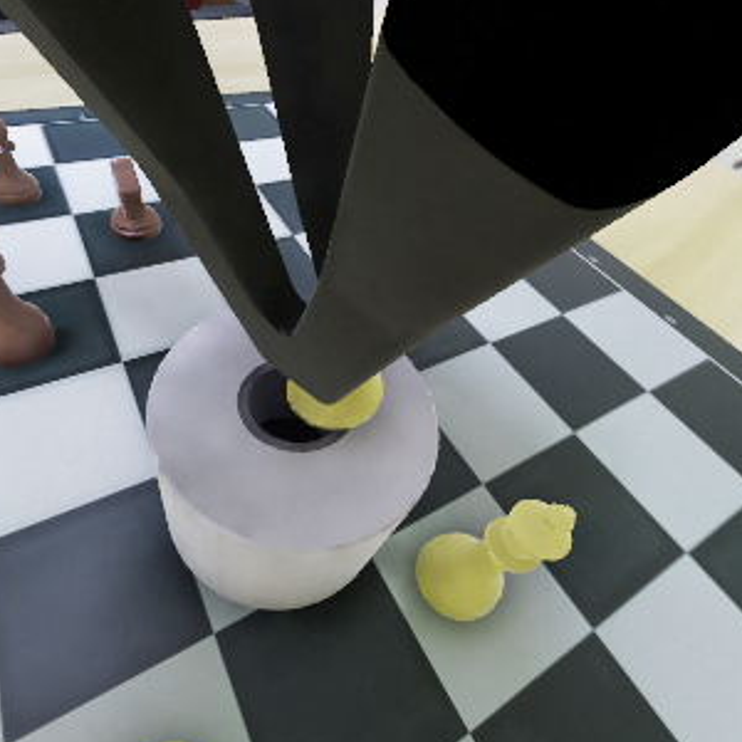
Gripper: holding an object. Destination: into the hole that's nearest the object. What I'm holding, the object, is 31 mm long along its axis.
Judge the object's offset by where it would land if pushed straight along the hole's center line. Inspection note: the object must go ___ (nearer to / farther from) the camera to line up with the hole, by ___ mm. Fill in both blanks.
Nearer to, 3.1 mm
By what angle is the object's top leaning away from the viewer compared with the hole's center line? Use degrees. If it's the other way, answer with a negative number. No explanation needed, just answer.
-5
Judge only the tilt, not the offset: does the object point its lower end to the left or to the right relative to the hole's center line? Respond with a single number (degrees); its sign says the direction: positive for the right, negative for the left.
4
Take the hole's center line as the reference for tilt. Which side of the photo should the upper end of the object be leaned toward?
The right.
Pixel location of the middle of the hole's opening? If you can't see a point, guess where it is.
(297, 401)
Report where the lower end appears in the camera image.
(333, 391)
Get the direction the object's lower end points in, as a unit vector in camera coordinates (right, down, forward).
[-0.03, 0.59, 0.81]
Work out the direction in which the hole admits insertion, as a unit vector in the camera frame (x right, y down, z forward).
[-0.13, 0.63, 0.76]
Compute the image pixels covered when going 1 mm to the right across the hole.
5.6
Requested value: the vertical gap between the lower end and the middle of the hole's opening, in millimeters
1.5
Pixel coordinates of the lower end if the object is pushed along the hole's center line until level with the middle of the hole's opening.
(332, 396)
